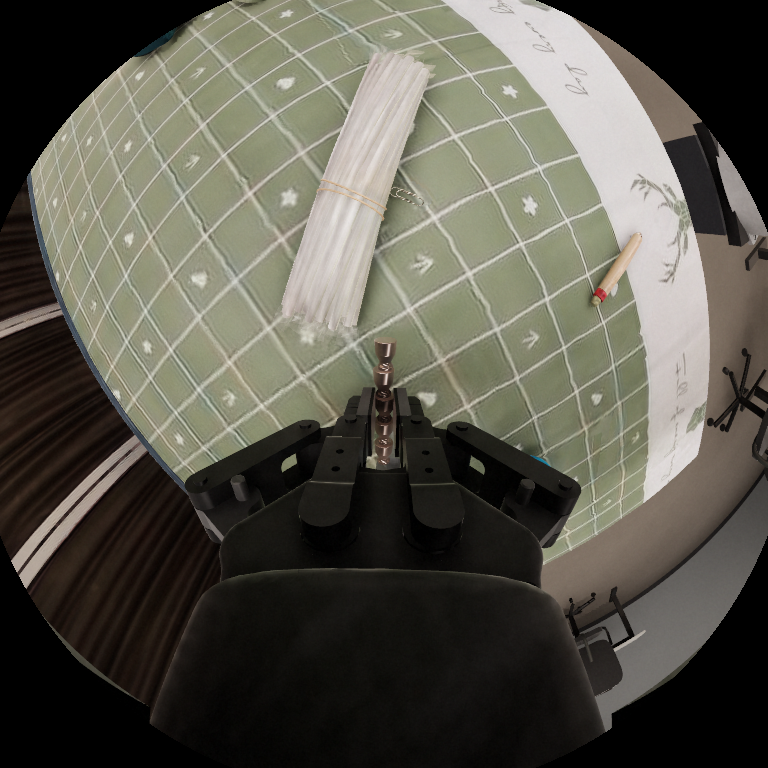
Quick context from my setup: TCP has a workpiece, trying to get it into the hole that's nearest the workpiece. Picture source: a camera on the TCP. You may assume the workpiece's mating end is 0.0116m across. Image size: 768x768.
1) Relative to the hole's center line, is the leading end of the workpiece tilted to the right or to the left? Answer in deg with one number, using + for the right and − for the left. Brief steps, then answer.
Leading end at (383, 461)
50 mm back along its center line: (384, 391)
If it were straight, that would be at (376, 390)
The difference has a component of 7.2 px to the right
At about 1.82 px/mm, that's 7.2 / 1.82 = 4.0 mm
Its back end leans asin(4.0 / 50) = 5° that way, so its leading end points to the left
So: -5
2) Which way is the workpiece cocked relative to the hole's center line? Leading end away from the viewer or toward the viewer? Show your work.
If it were straight, the workpiece would be seen about 51° from end-on
It's seen about 49° from end-on
Its back end leans 51 - 49 = 2° toward the viewer, so its leading end points away from the viewer
So: Away
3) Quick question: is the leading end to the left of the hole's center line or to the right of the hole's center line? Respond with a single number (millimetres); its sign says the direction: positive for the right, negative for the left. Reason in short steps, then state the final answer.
Leading end at (383, 461), hole at (392, 463)
Gap along the axis ≈ 3.7 mm
Pushed straight in, it lands at (384, 465)
Its miss has a component of 9.0 px to the left
Scale that way ≈ 1.54 px/mm
Offset = 9.0 / 1.54 = 5.8 mm
So: -5.8
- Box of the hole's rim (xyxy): [383, 457, 402, 469]
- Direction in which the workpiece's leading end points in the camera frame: [-0.01, 0.90, 0.43]
